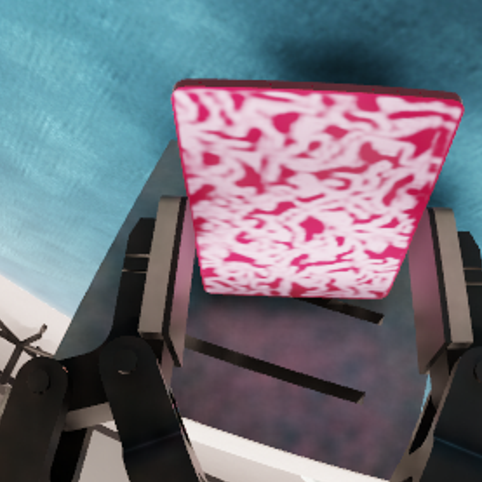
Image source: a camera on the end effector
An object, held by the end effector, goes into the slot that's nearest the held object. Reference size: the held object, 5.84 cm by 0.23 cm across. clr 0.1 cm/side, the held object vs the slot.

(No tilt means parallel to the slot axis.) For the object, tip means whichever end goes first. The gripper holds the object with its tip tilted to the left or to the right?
The tip is tilted to the right.

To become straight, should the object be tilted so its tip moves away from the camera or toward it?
It should be tilted so its tip moves toward the camera.

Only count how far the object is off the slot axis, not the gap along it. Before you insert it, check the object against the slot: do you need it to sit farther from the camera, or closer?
Farther

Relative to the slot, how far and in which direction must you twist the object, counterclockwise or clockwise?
Twist it 16° clockwise.

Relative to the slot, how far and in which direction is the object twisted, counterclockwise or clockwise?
It's twisted 16° counterclockwise.

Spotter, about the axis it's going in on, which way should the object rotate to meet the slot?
Clockwise
